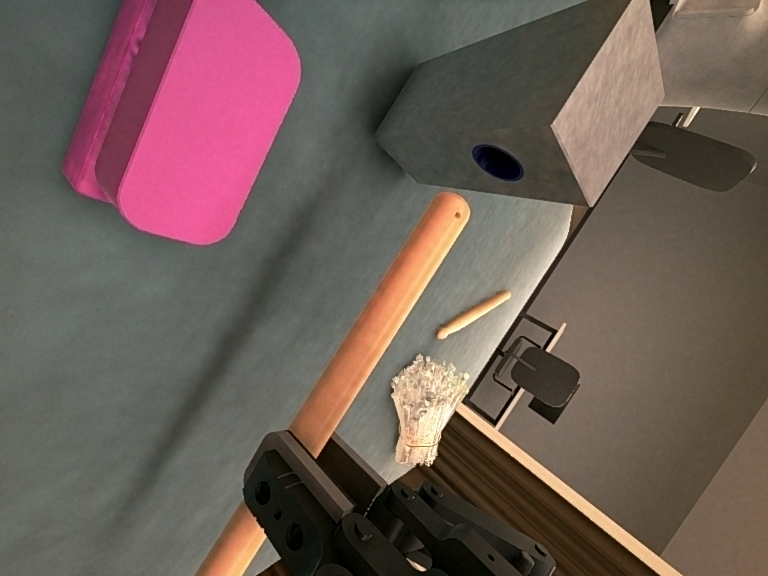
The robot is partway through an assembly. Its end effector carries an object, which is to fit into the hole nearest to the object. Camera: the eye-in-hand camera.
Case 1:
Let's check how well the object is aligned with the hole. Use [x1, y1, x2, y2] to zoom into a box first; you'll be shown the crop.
[330, 90, 580, 340]
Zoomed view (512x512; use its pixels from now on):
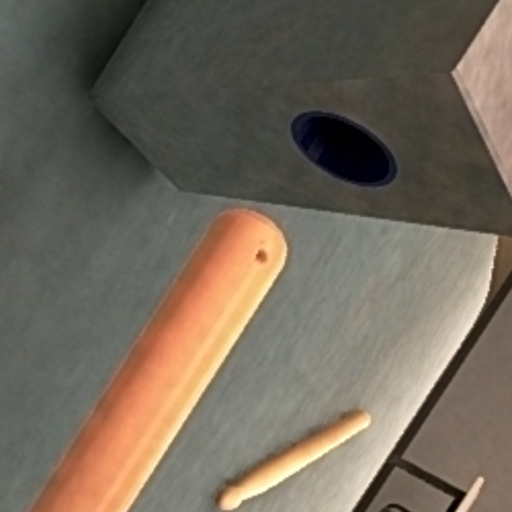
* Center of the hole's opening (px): [342, 151]
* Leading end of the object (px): [262, 220]
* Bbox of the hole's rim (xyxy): [297, 116, 389, 182]
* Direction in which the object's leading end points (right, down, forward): [0.53, -0.84, -0.02]
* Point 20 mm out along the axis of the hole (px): [283, 242]
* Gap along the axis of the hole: 21 mm
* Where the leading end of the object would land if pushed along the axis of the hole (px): [325, 121]

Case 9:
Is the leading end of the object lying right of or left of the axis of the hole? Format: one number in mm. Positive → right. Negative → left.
-5

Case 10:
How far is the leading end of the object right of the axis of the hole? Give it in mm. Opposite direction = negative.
-5

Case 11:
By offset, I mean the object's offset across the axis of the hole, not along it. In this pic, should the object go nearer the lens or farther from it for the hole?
Farther

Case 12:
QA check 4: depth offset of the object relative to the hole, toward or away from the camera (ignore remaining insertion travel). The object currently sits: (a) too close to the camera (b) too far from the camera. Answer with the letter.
a

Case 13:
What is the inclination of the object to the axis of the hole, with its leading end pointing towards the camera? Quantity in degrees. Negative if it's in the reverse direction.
-0.3
